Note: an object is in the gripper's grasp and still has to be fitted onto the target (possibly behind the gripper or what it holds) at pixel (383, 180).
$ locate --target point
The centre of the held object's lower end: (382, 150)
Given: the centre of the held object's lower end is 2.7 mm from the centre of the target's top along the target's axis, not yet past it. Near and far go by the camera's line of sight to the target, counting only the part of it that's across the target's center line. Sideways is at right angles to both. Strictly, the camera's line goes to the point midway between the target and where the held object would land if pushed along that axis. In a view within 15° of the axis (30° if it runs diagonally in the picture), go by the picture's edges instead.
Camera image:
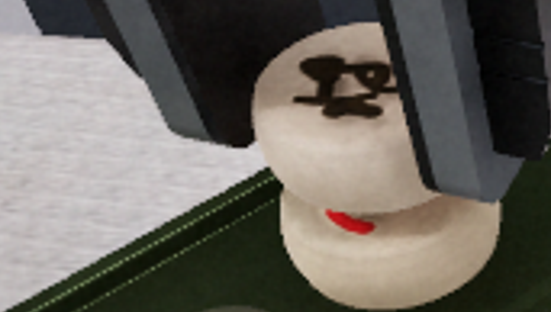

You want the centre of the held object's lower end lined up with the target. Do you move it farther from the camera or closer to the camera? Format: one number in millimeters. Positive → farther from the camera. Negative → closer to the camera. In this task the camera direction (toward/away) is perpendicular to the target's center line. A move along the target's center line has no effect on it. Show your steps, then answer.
Leading end at (382, 150), target at (383, 180)
Gap along the axis ≈ 2.7 mm
Pushed straight on, it lands at (387, 168)
Its miss has a component of 10.8 px farther from the camera
Scale that way ≈ 5.49 px/mm
Offset = 10.8 / 5.49 = 2.0 mm
So: -2.0
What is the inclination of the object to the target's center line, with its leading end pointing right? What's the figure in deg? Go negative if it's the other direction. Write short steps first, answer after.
Leading end at (382, 150)
10 mm back along its center line: (363, 78)
If it were straight, that would be at (361, 78)
The difference has a component of 2.9 px right
At about 9.57 px/mm, that's 2.9 / 9.57 = 0.3 mm
Its back end leans asin(0.3 / 10) = 2° that way, so its leading end points left
So: -2
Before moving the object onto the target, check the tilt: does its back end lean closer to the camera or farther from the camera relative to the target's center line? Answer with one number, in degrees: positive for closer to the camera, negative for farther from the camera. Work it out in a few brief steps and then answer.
Leading end at (382, 150)
10 mm back along its center line: (363, 78)
If it were straight, that would be at (361, 78)
The difference has a component of 0.0 px farther from the camera
At about 5.38 px/mm, that's 0.0 / 5.38 = 0.0 mm
Its back end leans asin(0.0 / 10) = 0° that way
So: 0
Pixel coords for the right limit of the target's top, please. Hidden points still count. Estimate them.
(483, 156)
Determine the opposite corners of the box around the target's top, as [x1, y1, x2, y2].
[278, 117, 486, 251]
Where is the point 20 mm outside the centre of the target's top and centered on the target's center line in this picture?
(338, 32)
